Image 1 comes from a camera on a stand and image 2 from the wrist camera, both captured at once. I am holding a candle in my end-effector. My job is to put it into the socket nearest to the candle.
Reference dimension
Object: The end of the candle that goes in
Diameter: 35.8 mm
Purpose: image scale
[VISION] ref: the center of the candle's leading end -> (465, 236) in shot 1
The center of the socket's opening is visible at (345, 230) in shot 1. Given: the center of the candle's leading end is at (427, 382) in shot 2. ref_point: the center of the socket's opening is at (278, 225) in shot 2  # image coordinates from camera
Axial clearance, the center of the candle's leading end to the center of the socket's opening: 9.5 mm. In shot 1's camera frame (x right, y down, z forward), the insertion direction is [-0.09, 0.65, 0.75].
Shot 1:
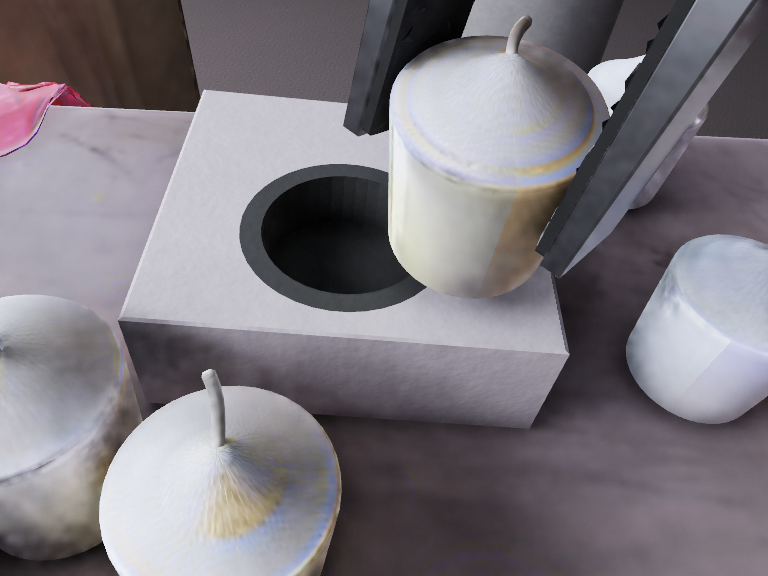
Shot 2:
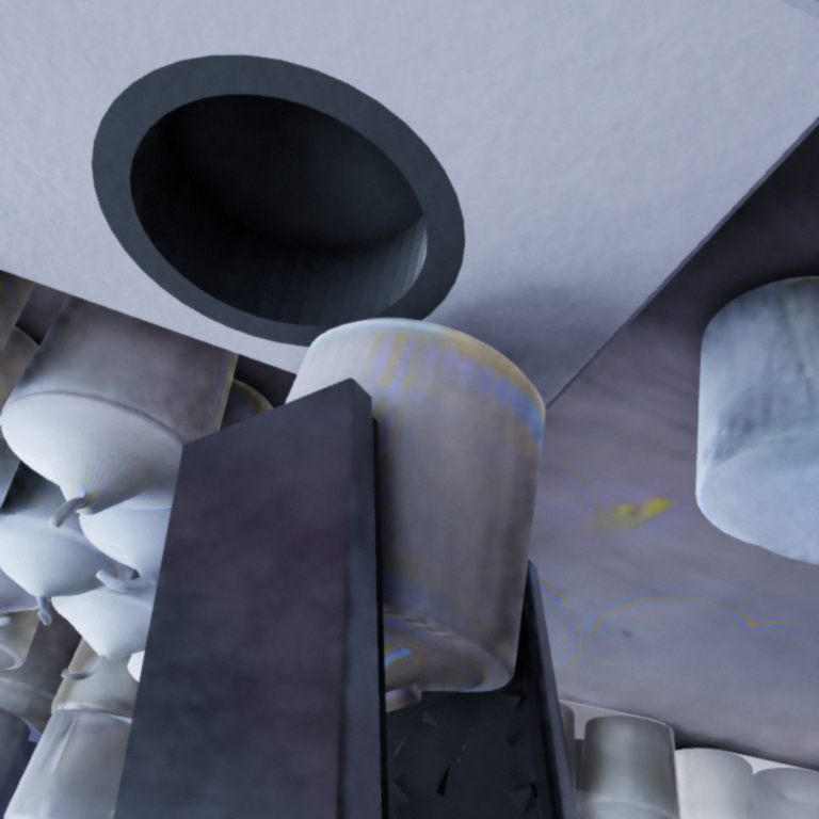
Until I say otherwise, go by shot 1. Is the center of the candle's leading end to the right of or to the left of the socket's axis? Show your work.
Leading end at (465, 236), socket at (345, 230)
Gap along the axis ≈ 9.5 mm
Pushed straight in, it lands at (457, 266)
Its miss has a component of 115.8 px right
Scale that way ≈ 4.25 px/mm
Offset = 115.8 / 4.25 = 27.2 mm
Answer: Right
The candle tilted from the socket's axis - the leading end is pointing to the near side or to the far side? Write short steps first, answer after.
Leading end at (465, 236)
30 mm back along its center line: (489, 138)
If it were straight, that would be at (495, 122)
The difference has a component of 15.1 px to the near side
At about 3.17 px/mm, that's 15.1 / 3.17 = 4.8 mm
Its tail end leans asin(4.8 / 30) = 9° that way, so its leading end points to the far side
Answer: Far side
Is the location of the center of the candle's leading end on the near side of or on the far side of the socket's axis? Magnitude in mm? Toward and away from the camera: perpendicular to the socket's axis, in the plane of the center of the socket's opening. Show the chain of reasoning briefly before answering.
Shot 1: leading end at (465, 236), socket at (345, 230)
Shot 2: leading end at (427, 382), socket at (278, 225)
Let g be the gap along the axis, d the offset away from shot 1's camera, and s the offset to the right in shot 1
s ≈ 27.2 mm
In shot 1 it looks 0.5 mm out along the axis: 0.72 g + 0.69 d - 0.09 s = 0.5
In shot 2 it looks 12.9 mm out along the axis: 0.72 g - 0.69 d + 0.08 s = 12.9
Solving: g = 9.5 mm, d = -5.6 mm
Answer: 5.6 mm to the near side
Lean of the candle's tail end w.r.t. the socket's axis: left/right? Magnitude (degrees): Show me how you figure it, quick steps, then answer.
Leading end at (465, 236)
30 mm back along its center line: (489, 138)
If it were straight, that would be at (495, 122)
The difference has a component of 5.4 px left
At about 5.47 px/mm, that's 5.4 / 5.47 = 1.0 mm
Its tail end leans asin(1.0 / 30) = 2° that way, so its leading end points right
Answer: 2° left
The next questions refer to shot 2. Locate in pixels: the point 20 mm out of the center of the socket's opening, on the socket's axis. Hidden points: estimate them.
(238, 339)
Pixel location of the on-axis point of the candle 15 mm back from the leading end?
(399, 477)
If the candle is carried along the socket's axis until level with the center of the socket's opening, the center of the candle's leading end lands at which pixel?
(436, 331)
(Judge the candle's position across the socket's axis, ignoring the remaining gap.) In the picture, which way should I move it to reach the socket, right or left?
left
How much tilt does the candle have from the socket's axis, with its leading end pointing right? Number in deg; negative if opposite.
4
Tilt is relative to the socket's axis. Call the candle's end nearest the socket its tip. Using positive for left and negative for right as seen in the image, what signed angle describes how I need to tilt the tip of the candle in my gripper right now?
4°
